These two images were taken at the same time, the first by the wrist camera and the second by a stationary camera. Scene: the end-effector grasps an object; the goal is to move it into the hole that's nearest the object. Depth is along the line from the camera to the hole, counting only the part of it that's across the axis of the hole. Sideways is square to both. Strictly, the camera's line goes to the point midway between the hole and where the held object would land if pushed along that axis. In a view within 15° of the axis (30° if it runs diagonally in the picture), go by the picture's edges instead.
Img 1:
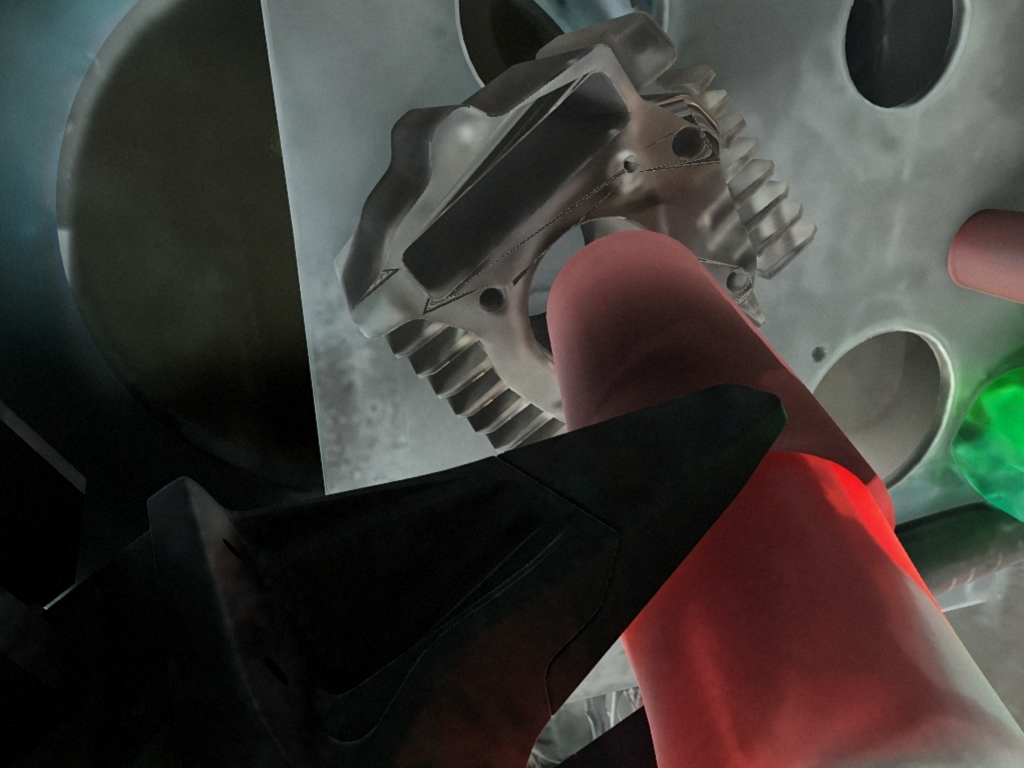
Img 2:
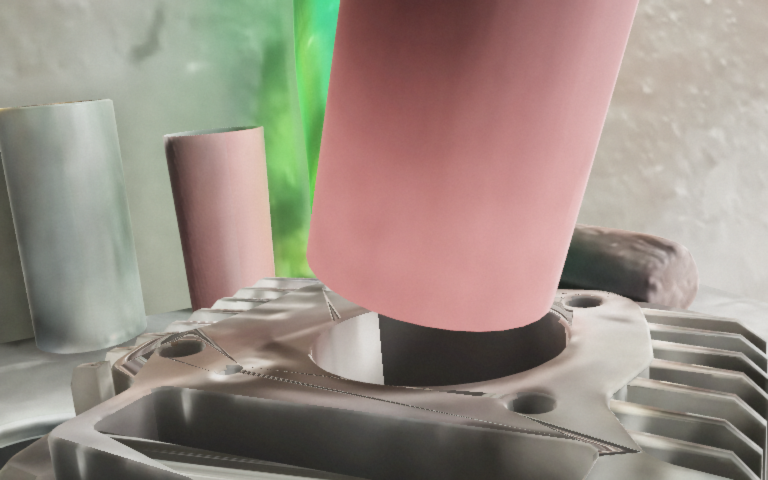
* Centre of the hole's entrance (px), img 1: x=605, y=300
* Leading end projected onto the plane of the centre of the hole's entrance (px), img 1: x=609, y=300
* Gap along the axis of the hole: 12.4 mm
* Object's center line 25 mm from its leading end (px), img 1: x=647, y=351
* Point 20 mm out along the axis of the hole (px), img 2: x=430, y=230
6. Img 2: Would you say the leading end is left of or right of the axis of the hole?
Left
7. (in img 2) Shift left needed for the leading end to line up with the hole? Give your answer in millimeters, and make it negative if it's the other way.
-0.6
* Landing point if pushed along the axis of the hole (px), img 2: x=434, y=333
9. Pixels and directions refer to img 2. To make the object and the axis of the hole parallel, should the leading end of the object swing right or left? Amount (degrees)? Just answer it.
Right, 15 degrees
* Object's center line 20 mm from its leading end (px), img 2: x=451, y=167
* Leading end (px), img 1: x=628, y=310
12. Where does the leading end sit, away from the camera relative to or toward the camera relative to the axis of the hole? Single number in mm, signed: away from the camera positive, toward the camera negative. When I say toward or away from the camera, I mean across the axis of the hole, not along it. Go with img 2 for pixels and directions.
1.2
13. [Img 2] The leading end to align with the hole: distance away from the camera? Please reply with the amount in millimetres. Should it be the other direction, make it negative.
-1.2
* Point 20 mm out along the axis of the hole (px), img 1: x=636, y=317
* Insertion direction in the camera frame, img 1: [-0.30, -0.35, 0.89]
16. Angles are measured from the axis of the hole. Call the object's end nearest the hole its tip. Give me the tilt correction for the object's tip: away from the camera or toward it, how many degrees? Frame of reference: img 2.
Toward the camera, 9°
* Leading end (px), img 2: x=429, y=269
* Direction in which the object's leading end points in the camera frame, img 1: [-0.04, -0.50, 0.86]
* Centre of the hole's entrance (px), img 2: x=438, y=334
